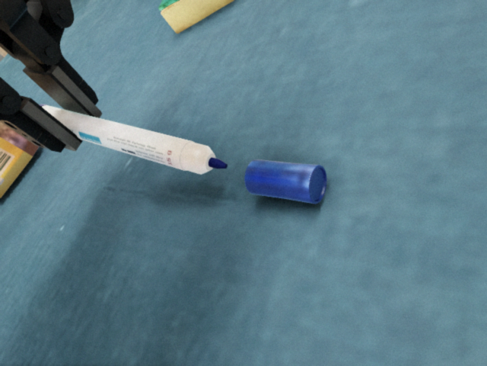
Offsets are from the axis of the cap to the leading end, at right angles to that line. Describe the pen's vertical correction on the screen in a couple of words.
Move it down

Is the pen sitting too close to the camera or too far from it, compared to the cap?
Too close

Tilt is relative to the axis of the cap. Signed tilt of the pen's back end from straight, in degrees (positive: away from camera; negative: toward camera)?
-13.7°

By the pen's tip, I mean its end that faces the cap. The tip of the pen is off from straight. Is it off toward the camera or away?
away

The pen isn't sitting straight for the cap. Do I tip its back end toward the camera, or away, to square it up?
Away

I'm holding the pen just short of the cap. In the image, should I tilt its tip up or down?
Up
